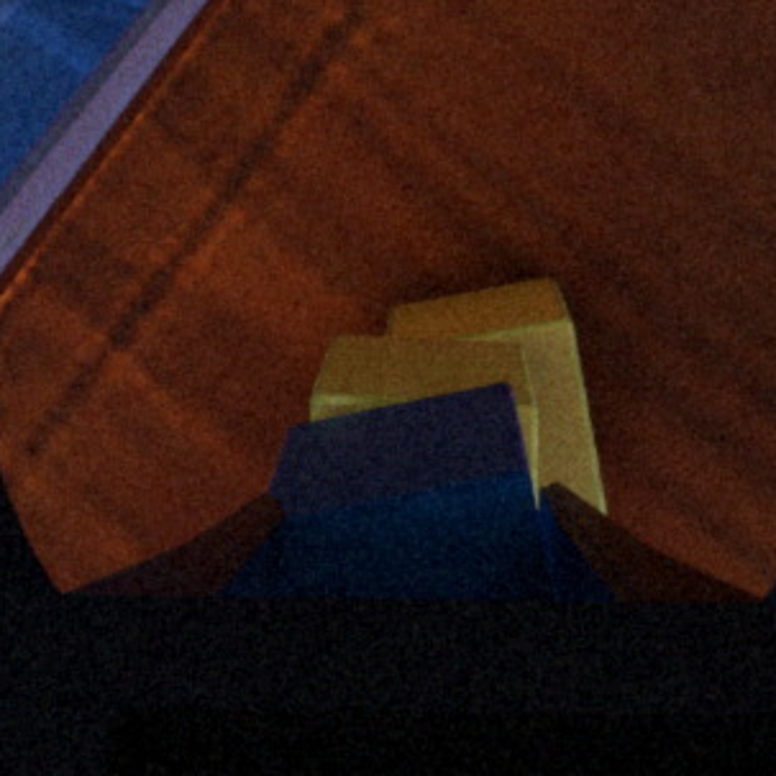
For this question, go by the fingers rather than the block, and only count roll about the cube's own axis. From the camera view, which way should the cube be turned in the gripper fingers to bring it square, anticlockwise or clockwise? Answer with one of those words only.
clockwise

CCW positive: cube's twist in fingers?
+11°

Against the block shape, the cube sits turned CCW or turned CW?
CCW

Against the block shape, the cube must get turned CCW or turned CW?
CW

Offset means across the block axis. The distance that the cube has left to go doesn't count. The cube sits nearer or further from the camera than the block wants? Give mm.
Nearer, 1 mm.

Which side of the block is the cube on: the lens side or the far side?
the lens side

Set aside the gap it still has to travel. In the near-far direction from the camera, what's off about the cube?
It's too near the camera.
